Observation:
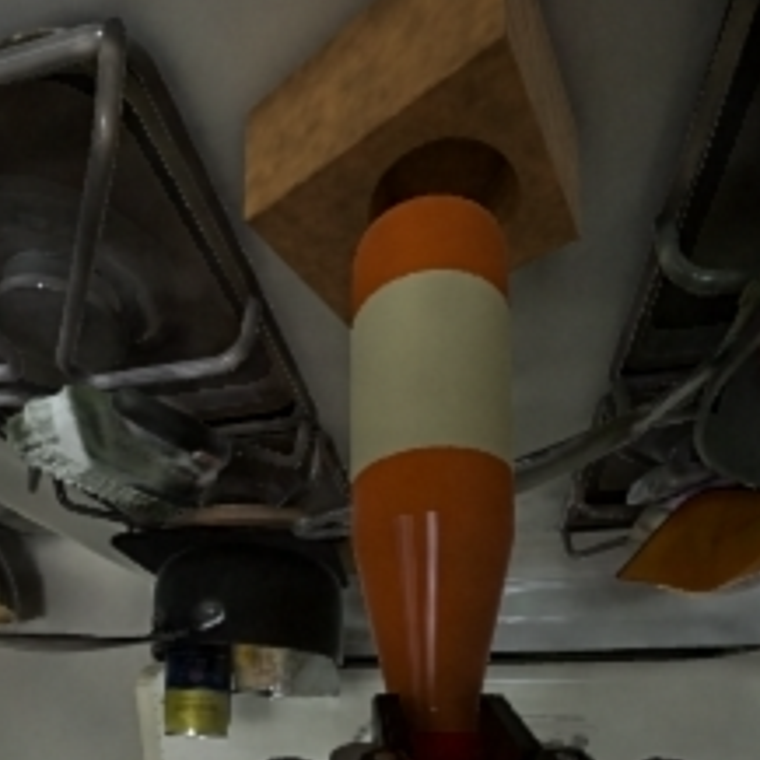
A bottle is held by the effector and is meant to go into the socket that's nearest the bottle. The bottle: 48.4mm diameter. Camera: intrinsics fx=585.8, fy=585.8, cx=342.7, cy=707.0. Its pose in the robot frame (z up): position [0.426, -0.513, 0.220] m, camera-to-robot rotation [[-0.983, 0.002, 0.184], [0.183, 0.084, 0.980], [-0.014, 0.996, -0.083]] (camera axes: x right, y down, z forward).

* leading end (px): [428, 260]
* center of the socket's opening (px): [442, 216]
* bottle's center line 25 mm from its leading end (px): [429, 335]
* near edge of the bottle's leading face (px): [427, 190]
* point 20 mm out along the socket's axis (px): [442, 272]
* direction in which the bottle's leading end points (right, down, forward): [0.00, -1.00, 0.10]
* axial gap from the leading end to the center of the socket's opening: 24 mm
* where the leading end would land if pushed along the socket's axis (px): [428, 191]
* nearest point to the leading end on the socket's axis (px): [442, 282]
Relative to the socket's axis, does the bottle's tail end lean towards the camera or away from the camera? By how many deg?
1° towards
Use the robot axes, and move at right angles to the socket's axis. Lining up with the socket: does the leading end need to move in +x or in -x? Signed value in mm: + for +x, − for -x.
-4
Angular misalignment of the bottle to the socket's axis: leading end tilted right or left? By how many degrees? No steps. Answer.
1° left
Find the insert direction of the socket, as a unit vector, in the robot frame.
[0.00, 0.00, -1.00]
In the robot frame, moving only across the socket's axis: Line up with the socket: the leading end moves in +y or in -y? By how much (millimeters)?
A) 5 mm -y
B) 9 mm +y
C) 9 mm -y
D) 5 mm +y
B
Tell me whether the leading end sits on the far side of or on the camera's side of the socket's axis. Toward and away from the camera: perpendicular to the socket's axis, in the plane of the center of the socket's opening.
camera's side
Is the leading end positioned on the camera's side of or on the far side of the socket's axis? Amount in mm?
9 mm to the camera's side
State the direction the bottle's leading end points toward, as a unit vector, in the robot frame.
[0.01, 0.01, -1.00]
